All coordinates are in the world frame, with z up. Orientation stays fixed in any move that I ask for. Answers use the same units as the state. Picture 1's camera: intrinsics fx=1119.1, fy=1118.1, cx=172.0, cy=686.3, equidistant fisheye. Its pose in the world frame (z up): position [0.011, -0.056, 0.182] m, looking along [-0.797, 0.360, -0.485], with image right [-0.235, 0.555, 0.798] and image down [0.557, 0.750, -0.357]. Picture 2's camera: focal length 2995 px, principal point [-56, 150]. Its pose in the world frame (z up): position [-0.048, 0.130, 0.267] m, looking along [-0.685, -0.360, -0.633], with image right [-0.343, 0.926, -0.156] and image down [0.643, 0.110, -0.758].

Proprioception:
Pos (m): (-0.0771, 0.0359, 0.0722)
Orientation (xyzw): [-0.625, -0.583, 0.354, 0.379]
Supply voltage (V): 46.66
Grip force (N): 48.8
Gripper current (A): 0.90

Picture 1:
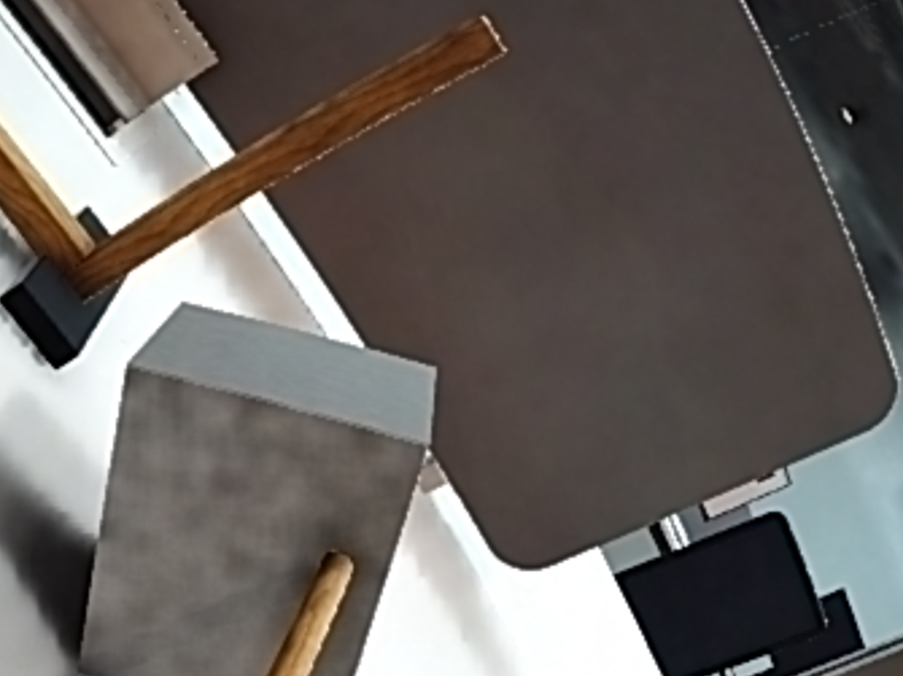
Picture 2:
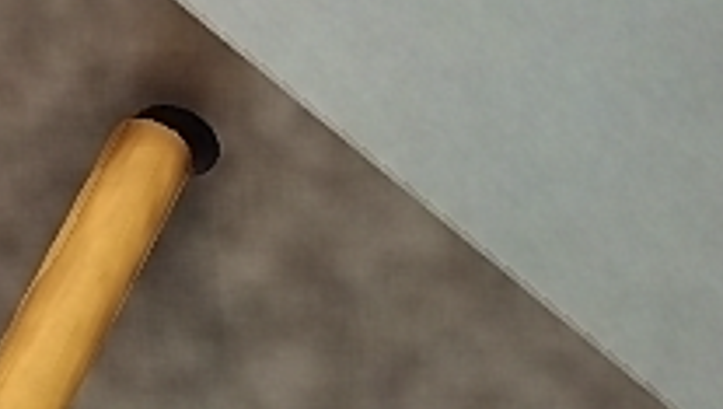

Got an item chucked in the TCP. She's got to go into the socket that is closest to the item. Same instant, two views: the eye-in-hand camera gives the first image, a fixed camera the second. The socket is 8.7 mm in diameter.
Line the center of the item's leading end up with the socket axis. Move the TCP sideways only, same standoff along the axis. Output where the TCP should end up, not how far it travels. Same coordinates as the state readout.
(-0.0771, 0.0370, 0.0709)
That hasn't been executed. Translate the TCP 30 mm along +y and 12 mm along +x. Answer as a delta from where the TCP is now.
(0.0120, 0.0300, 0.0000)
